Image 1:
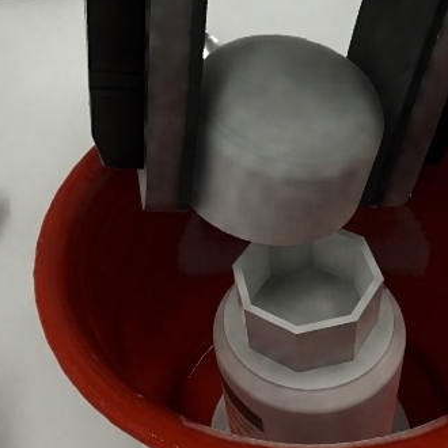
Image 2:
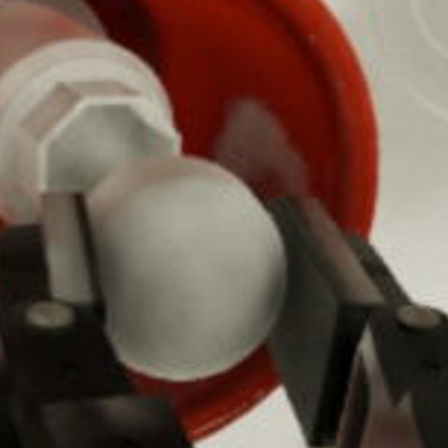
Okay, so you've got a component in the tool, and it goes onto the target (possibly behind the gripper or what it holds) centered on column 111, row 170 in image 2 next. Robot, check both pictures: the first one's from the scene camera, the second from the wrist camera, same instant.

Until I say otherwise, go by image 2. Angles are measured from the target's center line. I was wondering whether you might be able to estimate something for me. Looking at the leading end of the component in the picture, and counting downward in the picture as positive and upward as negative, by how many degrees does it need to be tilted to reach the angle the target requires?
-9°

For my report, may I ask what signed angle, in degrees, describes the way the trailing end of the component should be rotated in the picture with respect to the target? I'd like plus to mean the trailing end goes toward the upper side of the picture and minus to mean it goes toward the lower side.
-9°

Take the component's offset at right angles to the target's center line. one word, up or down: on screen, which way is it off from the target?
down

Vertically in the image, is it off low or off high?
Low

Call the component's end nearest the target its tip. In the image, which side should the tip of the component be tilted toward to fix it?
Left

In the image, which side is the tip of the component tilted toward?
Right

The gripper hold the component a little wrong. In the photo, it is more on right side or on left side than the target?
Right side
